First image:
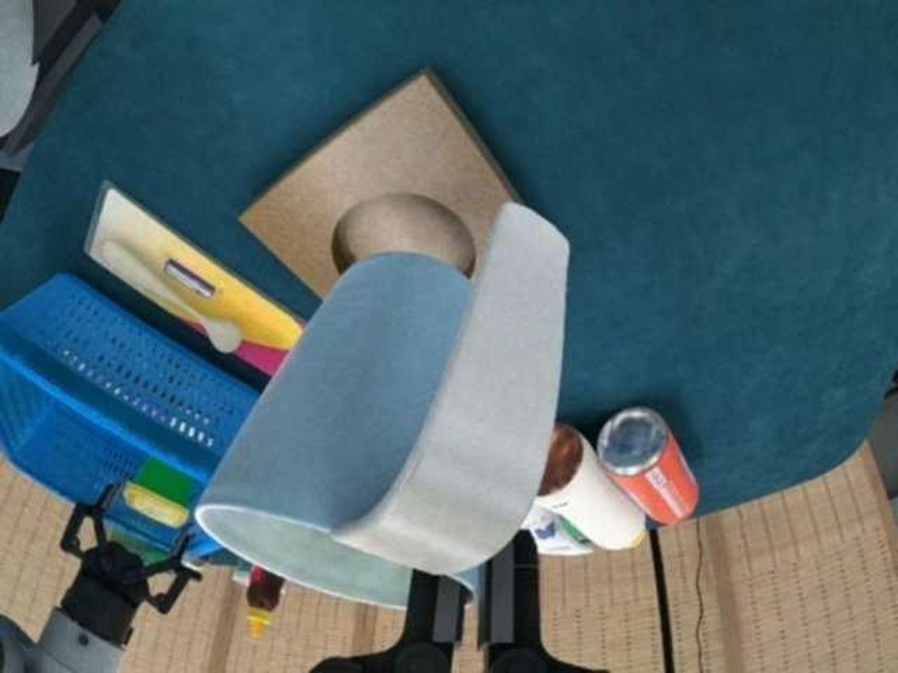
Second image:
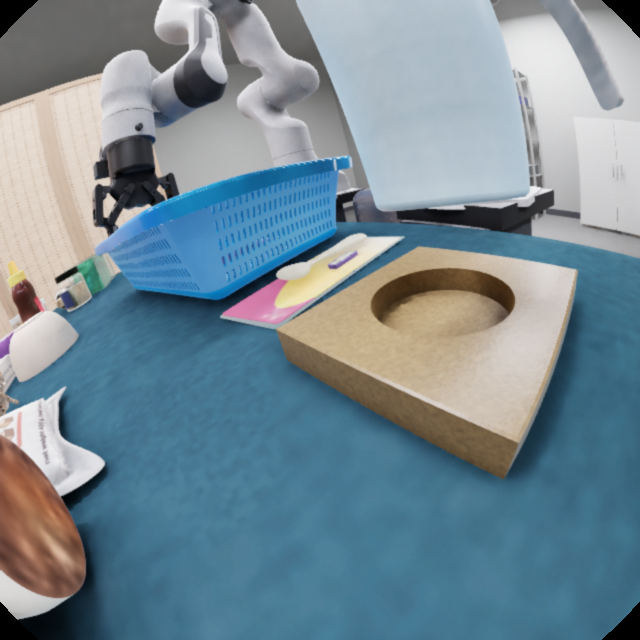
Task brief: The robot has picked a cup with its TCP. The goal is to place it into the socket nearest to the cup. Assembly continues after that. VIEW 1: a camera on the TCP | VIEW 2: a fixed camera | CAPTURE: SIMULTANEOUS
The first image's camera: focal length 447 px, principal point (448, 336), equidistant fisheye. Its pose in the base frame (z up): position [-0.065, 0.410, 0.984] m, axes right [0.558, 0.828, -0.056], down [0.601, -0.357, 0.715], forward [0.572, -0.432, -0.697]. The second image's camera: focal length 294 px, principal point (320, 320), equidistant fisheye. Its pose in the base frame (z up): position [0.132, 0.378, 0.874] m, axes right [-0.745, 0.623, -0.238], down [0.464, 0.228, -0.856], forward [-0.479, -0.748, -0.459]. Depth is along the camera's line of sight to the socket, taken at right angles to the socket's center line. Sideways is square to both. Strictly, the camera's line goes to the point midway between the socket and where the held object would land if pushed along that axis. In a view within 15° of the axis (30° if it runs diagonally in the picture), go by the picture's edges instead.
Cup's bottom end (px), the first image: (410, 314)
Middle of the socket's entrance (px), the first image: (402, 256)
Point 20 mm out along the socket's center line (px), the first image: (396, 282)
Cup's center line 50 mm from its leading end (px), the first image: (378, 417)
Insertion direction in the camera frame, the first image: [0.06, -0.71, 0.70]
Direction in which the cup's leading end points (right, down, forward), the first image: [0.16, -0.70, 0.70]
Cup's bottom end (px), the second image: (453, 200)
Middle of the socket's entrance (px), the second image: (442, 295)
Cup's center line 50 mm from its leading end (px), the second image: (425, 82)
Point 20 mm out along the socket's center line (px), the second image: (439, 255)
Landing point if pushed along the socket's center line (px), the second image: (460, 301)
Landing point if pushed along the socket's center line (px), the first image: (422, 249)
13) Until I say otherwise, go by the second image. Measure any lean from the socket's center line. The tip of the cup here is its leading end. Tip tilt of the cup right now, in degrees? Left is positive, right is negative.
-2.1°
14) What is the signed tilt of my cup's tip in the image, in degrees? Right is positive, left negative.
2.1°
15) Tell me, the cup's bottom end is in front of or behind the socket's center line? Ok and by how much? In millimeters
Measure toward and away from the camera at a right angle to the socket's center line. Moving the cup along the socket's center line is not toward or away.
In front, 6.6 mm
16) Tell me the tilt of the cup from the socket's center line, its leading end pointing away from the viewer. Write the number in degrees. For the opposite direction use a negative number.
-5.5
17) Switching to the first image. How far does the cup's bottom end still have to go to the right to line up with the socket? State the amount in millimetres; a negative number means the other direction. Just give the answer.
-8.7
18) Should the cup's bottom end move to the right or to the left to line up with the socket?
Left
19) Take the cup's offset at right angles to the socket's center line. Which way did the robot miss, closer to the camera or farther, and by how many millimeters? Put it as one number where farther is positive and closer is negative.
-6.6 mm
